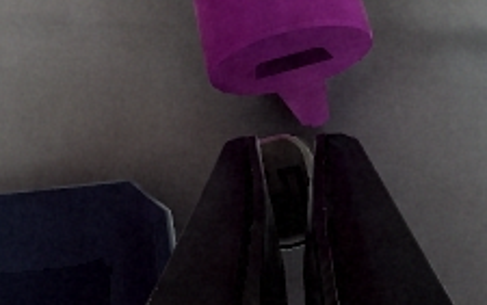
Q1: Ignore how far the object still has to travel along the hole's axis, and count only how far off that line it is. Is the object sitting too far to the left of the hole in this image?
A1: Yes
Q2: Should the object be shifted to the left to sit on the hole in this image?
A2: No
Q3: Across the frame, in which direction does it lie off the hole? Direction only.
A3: left
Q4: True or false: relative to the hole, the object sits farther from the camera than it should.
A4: True
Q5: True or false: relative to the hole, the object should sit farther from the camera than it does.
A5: False
